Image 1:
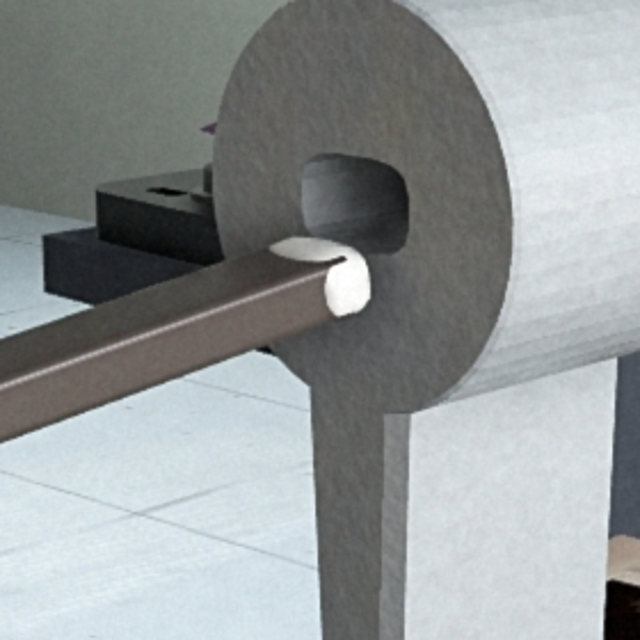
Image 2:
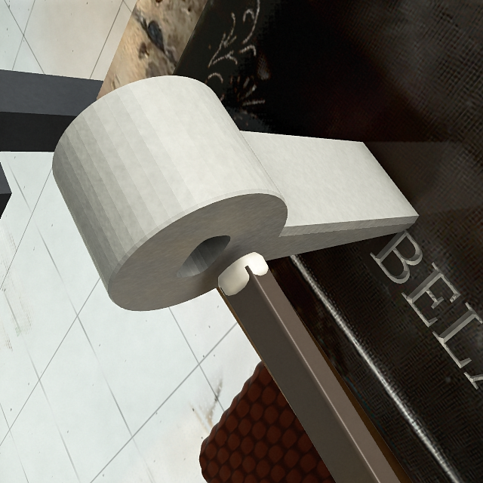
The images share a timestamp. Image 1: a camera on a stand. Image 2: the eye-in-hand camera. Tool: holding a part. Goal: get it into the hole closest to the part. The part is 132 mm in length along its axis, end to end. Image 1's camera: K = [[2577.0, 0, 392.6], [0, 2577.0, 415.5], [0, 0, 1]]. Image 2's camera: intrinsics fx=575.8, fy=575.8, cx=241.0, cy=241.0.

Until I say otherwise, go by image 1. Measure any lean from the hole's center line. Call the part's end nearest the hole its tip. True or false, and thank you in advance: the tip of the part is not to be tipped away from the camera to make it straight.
False

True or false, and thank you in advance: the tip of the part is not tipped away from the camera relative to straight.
True

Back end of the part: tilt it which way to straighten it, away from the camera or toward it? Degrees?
Toward the camera, 9°

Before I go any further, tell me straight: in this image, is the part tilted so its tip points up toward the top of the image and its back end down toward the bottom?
Yes

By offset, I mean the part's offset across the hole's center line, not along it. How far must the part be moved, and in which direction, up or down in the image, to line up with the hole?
4.5 mm up
